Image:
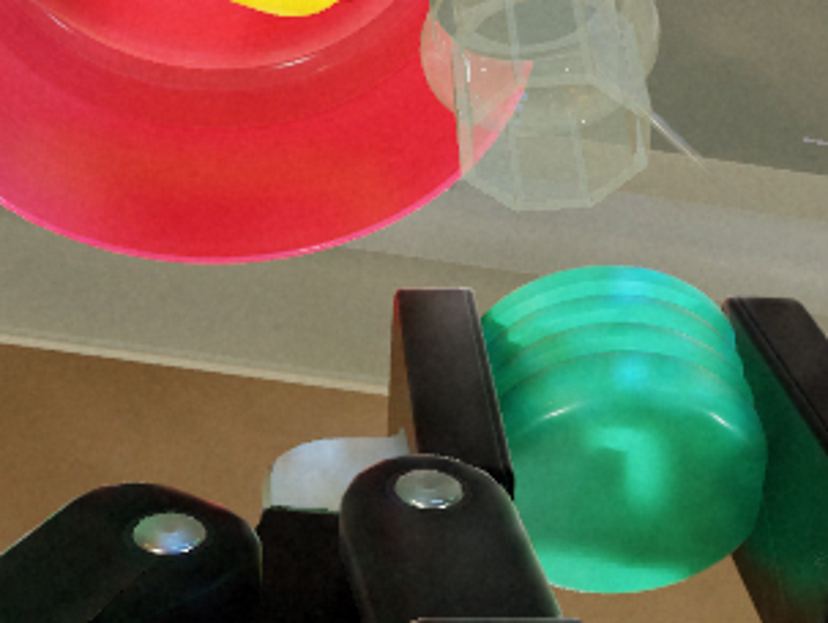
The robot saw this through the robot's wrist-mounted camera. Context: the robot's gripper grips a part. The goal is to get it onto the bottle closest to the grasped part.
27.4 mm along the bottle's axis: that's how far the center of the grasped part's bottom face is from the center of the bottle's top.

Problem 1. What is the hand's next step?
Swing the part's tail end 8.3° farther from the camera, pivoting on its leading end. Shift the part 2.3 mm closer to the camera. Then guide it straight on.
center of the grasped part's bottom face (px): (594, 367)
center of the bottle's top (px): (554, 144)
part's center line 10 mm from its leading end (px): (610, 444)
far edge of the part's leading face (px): (610, 464)
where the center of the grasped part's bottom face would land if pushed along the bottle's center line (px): (562, 159)
